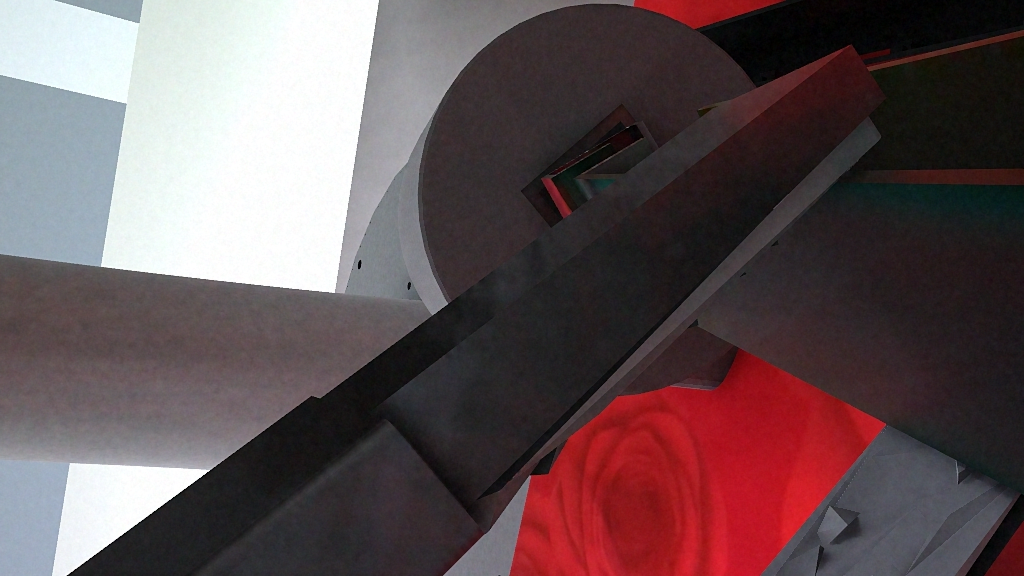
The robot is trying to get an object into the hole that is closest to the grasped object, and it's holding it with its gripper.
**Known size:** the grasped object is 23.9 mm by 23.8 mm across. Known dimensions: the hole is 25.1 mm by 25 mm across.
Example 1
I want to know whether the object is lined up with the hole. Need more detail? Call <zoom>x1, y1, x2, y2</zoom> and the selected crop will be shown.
<zoom>470, 70, 760, 360</zoom>
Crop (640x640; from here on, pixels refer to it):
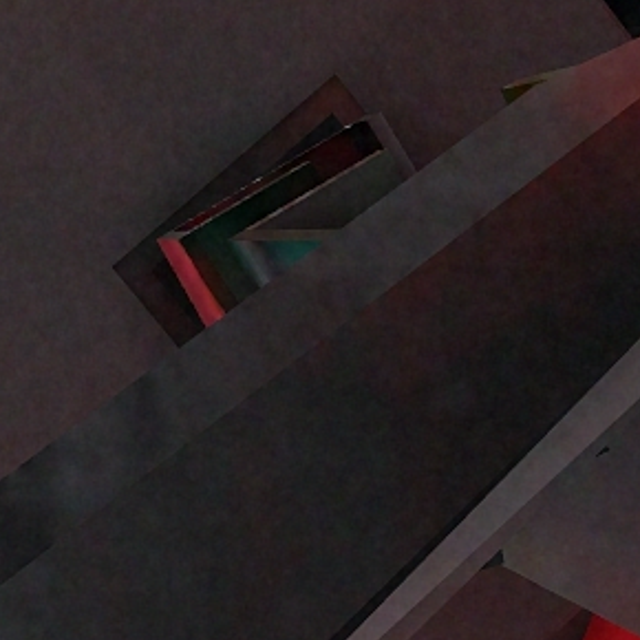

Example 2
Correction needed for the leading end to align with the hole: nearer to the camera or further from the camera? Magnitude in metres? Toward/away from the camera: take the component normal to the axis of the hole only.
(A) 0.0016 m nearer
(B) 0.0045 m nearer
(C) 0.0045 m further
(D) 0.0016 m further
D

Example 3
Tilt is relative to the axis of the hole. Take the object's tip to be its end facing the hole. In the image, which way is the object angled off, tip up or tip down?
Tip up

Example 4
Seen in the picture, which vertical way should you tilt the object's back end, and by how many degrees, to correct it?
Up, 5°

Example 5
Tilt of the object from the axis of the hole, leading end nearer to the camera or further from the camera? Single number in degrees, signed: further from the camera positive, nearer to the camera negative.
7

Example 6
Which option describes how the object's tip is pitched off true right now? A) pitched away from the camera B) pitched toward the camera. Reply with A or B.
A

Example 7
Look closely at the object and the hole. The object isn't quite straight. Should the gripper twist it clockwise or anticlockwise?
anticlockwise

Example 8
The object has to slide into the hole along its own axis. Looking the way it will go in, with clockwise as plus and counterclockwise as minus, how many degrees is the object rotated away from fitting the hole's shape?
+10°

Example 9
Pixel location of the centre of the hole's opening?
(320, 286)

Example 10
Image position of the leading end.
(319, 283)

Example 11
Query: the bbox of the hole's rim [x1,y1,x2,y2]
[150, 112, 483, 461]

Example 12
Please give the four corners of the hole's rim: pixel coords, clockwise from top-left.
(150, 270), (332, 112), (483, 302), (308, 461)

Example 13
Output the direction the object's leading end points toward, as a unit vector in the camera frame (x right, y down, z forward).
[-0.12, -0.13, 0.98]

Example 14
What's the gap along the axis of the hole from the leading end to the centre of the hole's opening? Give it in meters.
0.0044 m

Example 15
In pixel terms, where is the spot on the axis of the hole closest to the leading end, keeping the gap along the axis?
(335, 282)

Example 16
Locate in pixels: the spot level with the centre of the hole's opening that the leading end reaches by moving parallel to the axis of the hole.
(305, 287)

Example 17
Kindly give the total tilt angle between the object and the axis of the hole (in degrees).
9°
